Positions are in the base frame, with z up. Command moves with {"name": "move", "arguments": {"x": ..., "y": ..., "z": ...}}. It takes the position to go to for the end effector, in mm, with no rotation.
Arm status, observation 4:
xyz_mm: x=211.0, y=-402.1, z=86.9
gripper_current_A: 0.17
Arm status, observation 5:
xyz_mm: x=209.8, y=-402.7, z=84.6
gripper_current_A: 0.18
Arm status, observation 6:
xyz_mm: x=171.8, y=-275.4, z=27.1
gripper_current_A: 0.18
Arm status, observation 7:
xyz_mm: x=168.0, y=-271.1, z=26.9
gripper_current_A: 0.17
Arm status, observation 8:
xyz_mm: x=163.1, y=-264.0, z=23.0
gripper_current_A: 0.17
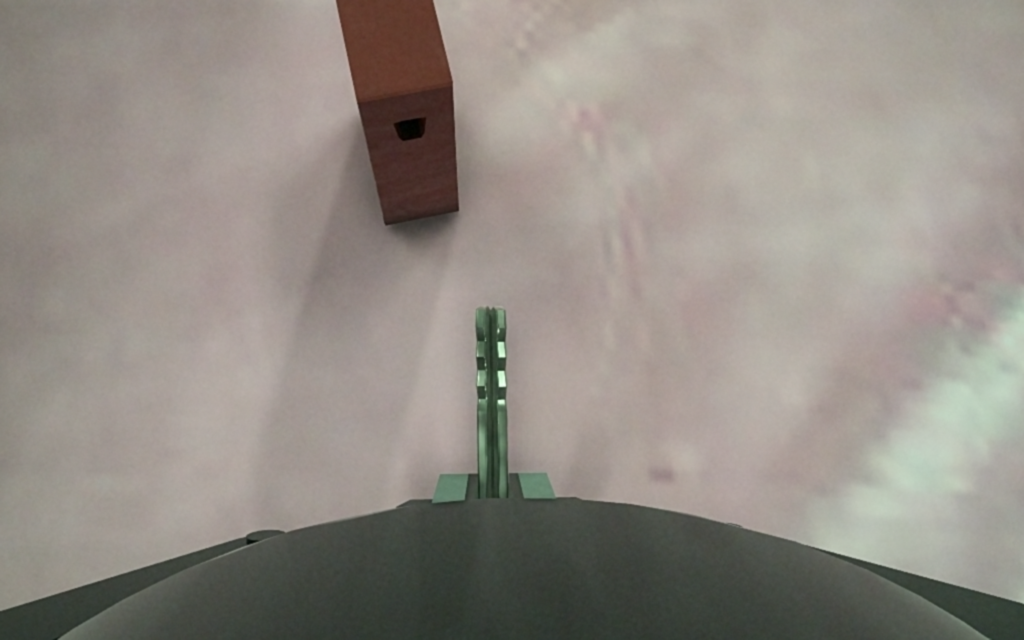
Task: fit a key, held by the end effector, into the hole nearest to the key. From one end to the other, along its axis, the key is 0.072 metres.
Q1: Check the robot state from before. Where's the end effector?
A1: x=163.1, y=-264.0, z=23.0
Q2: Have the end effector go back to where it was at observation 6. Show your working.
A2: Now at x=163.1, y=-264.0, z=23.0
Move by x=8.7, y=-11.4, z=4.1
x: 163.1 + 8.7 = 171.8
y: -264.0 - 11.4 = -275.4
z: 23.0 + 4.1 = 27.1
Answer: {"name": "move", "arguments": {"x": 171.8, "y": -275.4, "z": 27.1}}
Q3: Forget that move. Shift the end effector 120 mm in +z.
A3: {"name": "move", "arguments": {"x": 163.1, "y": -264.0, "z": 143.0}}
